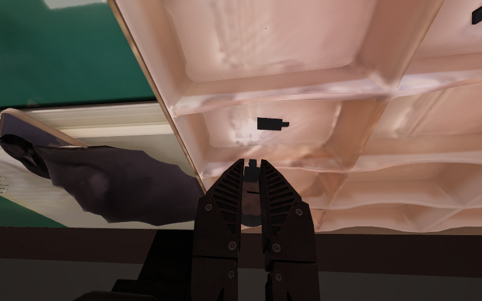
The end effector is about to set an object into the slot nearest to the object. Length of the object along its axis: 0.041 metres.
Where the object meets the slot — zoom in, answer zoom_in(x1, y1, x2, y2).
zoom_in(200, 130, 300, 230)
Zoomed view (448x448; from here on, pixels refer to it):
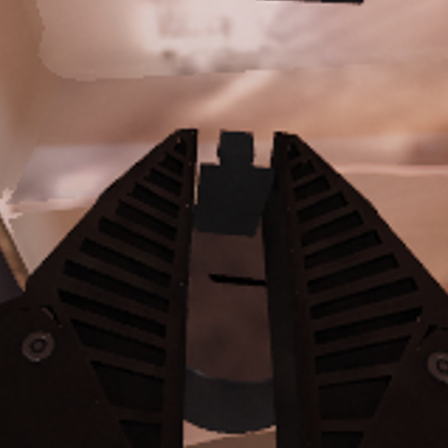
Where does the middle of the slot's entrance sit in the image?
(238, 280)
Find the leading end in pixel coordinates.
(223, 234)
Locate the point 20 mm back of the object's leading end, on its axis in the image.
(231, 193)
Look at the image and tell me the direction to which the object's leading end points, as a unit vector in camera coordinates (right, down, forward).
[-0.03, 0.59, 0.81]
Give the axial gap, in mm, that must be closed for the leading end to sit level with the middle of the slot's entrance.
24.4 mm
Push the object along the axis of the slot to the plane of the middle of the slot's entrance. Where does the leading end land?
(216, 291)
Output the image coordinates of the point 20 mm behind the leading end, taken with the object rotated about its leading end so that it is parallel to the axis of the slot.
(231, 178)
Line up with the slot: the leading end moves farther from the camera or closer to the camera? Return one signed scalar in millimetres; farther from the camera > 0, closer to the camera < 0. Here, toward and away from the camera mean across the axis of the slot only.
4.1
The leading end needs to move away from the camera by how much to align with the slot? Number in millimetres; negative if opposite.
4.1
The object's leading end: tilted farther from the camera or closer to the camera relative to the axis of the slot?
farther
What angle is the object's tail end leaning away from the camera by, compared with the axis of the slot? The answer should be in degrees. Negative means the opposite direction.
-10
